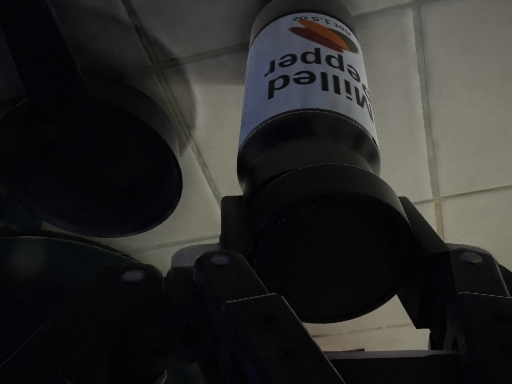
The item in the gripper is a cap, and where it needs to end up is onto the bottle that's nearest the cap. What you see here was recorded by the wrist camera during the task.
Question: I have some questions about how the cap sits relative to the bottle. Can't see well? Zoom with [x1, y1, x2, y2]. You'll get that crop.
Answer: [170, 20, 460, 310]
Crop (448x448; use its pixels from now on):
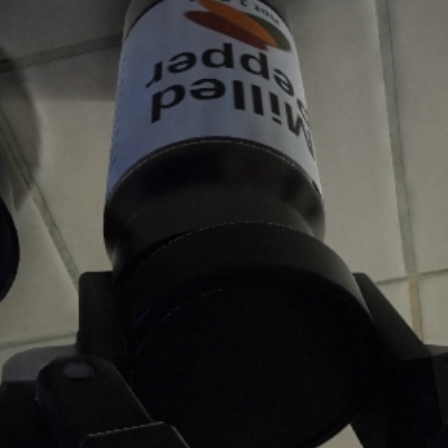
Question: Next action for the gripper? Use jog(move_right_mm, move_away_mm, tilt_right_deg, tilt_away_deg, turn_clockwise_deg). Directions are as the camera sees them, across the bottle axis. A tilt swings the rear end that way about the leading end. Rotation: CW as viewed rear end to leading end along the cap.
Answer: jog(-3.4, 2.0, -6, 8, 0)
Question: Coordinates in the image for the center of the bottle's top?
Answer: [215, 308]
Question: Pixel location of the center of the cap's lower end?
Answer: [235, 326]
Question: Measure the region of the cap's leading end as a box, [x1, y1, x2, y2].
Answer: [110, 220, 360, 417]
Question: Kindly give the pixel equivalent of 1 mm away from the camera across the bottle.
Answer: 3.8
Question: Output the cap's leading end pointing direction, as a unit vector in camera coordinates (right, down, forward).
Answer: [-0.05, -0.57, 0.82]
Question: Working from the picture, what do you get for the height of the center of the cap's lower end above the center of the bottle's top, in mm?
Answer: 6.5
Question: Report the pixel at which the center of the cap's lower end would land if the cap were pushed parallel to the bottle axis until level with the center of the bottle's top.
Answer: [234, 300]
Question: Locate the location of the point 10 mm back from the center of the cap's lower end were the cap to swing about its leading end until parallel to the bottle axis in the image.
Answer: [238, 370]
